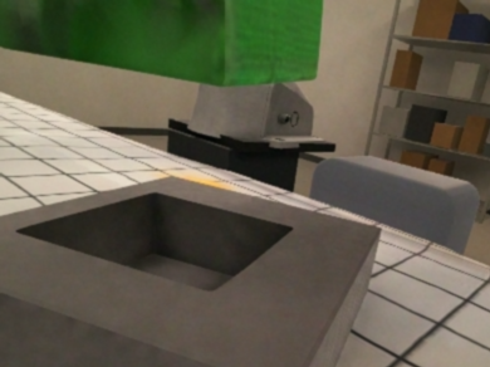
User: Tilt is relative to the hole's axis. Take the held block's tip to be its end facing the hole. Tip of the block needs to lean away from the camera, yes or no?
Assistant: No
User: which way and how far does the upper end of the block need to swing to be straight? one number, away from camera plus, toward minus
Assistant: +4°
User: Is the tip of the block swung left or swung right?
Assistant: It's swung right.
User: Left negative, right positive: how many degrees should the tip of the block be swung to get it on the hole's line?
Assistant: -4°
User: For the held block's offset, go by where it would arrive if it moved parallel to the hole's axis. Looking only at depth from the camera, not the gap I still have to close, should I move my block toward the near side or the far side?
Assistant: Toward the far side.
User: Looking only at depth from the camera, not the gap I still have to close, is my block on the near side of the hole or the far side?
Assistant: It's on the near side.
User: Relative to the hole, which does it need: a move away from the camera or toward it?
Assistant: away
